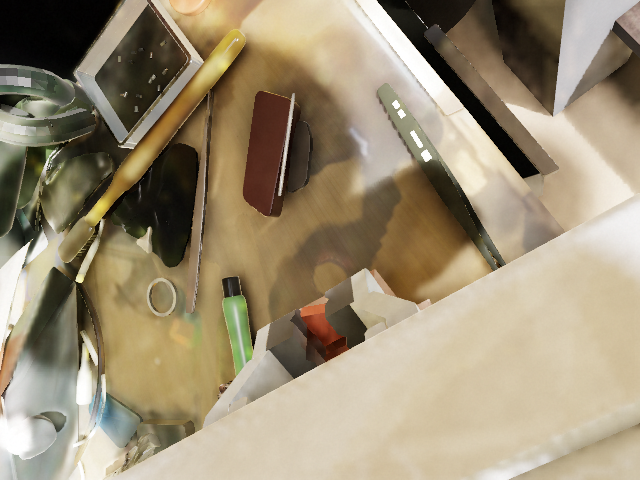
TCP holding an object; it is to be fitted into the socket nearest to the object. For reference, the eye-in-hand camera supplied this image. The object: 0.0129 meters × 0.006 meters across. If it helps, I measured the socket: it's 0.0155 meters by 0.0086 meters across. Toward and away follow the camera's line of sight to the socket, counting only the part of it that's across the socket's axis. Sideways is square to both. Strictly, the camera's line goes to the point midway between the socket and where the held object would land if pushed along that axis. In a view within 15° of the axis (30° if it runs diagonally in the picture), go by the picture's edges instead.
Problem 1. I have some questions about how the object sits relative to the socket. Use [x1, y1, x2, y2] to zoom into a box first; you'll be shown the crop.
[280, 280, 380, 380]
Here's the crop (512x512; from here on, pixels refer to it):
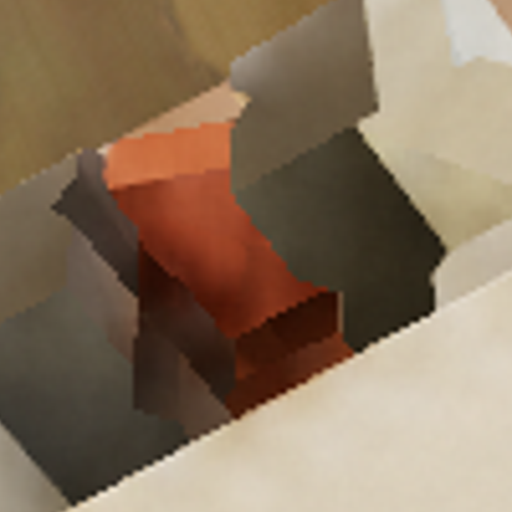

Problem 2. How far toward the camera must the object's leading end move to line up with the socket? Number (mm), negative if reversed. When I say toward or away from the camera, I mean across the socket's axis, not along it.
-3

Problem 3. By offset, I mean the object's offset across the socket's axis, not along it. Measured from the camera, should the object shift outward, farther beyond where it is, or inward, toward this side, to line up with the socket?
Outward

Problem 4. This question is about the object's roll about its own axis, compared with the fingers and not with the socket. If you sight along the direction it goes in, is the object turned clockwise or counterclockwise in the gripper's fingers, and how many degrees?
Clockwise, 6 degrees

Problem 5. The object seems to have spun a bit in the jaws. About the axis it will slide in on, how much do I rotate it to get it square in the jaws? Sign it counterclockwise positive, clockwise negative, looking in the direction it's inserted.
6°

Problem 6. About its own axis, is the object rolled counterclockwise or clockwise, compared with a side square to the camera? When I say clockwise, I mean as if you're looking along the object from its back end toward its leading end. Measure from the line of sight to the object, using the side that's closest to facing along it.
clockwise

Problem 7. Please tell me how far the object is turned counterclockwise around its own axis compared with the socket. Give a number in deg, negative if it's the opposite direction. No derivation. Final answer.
3

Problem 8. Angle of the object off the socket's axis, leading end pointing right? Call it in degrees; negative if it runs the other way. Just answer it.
1

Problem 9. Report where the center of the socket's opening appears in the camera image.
(308, 303)

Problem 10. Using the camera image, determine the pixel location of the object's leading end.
(305, 280)

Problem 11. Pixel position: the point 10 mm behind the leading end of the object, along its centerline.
(210, 175)

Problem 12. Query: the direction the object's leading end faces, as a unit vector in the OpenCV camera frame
[0.60, 0.72, 0.35]

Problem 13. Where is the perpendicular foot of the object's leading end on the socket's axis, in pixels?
(279, 270)

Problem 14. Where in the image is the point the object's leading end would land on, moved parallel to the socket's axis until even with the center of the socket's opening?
(334, 314)
